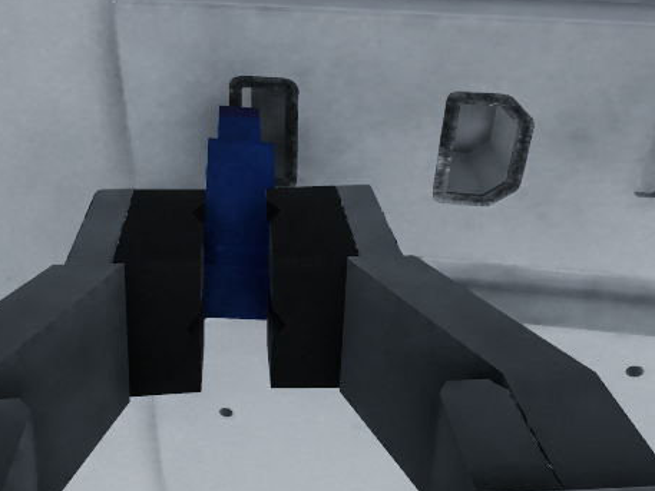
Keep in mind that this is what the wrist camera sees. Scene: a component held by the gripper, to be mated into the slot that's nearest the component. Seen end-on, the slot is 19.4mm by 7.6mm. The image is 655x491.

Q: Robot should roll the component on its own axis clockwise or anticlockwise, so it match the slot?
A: anticlockwise
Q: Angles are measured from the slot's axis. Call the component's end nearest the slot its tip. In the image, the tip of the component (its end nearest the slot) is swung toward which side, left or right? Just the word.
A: left
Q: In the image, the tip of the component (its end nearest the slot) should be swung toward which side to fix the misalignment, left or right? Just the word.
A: right
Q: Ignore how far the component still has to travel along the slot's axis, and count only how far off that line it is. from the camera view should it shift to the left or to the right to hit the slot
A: to the right
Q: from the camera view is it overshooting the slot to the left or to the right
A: to the left
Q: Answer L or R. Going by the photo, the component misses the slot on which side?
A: L
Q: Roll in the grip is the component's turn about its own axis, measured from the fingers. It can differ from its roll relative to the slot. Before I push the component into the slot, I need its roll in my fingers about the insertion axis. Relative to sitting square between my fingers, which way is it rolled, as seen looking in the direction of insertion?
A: Clockwise
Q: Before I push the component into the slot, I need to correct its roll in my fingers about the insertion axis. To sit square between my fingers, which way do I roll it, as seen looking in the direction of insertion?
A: Counterclockwise
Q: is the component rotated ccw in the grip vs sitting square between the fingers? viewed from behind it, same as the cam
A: no
